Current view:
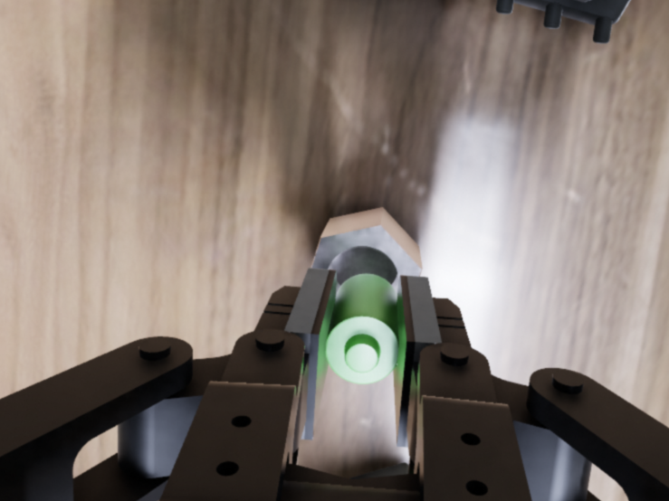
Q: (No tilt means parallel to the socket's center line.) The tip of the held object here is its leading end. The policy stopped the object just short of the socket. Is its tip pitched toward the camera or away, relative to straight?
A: Its tip is pitched toward the camera.

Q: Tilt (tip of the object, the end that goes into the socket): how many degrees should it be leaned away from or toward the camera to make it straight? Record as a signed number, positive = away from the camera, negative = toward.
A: 5.7°

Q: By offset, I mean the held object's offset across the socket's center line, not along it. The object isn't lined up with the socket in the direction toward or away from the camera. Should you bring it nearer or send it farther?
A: Nearer

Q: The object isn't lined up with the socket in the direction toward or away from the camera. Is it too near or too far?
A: Too far

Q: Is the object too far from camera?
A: Yes

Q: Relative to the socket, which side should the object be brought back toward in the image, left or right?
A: Left

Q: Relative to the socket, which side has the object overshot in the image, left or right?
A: Right
